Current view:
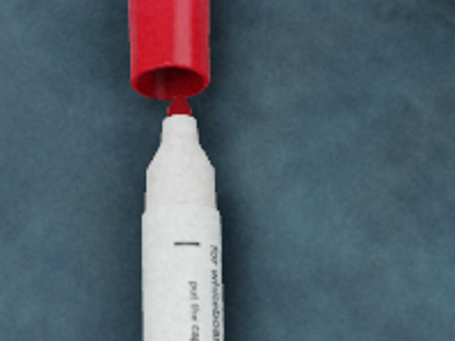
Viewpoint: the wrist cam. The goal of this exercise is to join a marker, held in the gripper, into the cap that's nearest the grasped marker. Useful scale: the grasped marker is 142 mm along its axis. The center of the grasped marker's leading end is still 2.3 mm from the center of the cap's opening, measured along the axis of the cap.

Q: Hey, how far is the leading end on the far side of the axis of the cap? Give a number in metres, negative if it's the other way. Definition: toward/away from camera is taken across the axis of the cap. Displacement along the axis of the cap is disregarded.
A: 0.002

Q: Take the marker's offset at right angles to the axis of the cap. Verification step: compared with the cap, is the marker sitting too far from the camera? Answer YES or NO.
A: YES

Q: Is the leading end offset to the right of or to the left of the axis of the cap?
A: Right

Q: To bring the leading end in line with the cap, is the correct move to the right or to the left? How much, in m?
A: 0.002 m left

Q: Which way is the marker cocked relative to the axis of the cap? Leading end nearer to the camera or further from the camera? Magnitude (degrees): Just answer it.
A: 1.3° further

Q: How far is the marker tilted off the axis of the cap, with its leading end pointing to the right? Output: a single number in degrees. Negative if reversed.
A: 0.6

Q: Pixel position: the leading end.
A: (179, 96)

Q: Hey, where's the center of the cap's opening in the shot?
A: (170, 83)

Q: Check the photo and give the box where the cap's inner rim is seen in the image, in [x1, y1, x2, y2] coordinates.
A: [135, 67, 204, 98]

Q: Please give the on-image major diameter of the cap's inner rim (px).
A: 69

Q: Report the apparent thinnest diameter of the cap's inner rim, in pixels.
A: 31

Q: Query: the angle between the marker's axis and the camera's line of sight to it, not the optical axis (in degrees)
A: 60.7

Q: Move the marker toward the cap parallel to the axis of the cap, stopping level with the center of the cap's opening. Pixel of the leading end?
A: (179, 86)

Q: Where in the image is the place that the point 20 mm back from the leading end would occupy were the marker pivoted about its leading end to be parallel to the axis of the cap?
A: (181, 187)
